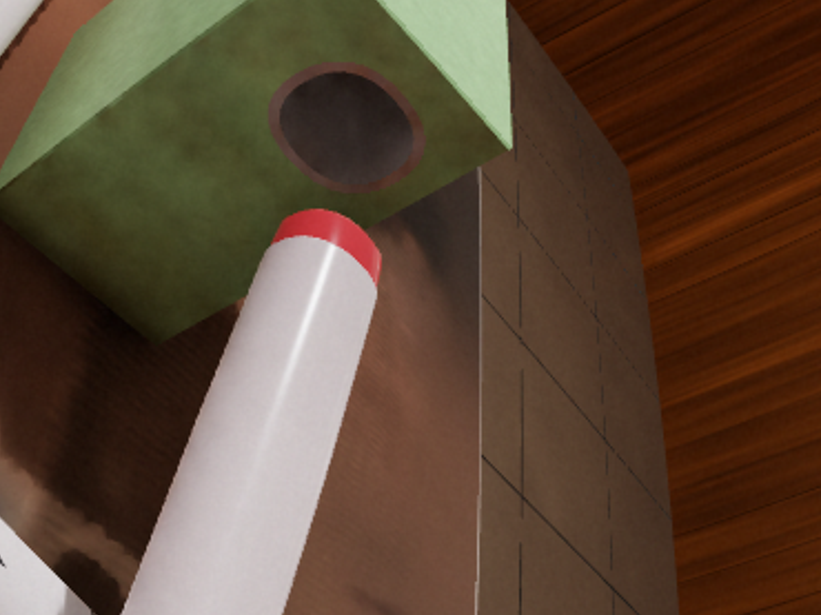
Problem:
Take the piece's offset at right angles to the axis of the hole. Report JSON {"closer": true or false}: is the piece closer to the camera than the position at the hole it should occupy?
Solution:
{"closer": false}

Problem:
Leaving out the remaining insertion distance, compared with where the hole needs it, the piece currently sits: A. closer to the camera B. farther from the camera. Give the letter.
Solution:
B

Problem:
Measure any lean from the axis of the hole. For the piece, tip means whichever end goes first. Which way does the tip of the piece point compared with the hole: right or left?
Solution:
Right

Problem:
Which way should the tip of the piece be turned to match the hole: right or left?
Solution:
Left

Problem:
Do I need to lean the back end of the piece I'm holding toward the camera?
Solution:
Yes.

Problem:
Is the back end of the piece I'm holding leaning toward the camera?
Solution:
No.
